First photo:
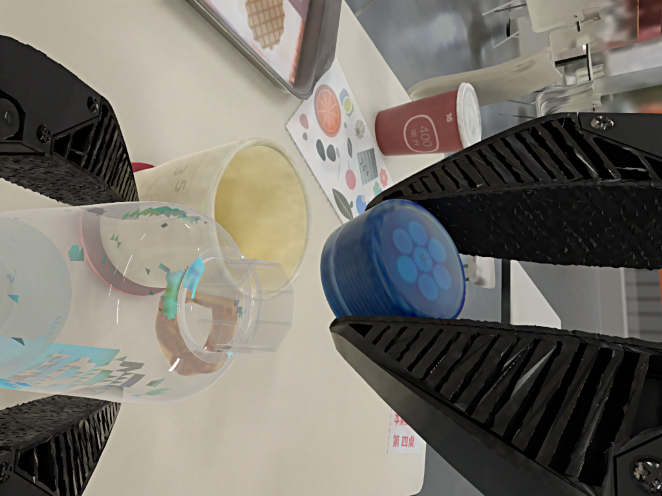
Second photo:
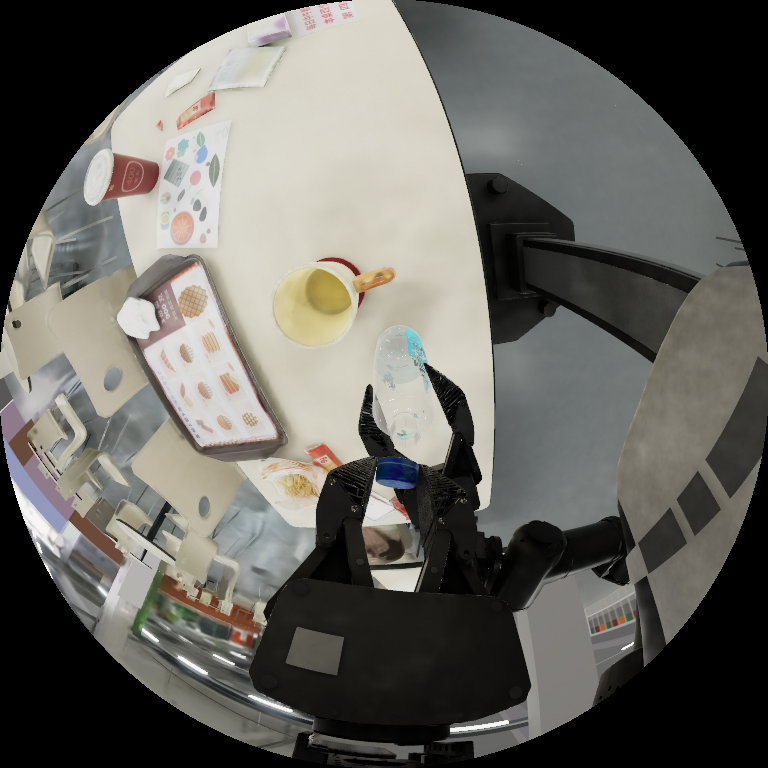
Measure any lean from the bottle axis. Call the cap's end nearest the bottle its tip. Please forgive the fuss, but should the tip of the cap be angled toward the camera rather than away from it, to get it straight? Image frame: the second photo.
No
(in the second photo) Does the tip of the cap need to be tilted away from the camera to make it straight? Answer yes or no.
yes
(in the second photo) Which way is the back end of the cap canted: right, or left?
It's canted left.
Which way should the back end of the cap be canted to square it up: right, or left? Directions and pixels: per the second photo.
It should be canted right.
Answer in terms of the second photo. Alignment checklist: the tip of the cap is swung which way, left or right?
right
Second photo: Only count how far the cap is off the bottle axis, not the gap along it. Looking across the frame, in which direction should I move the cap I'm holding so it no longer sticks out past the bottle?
To the right.
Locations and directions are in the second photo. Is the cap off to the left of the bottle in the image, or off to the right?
It's off to the left.
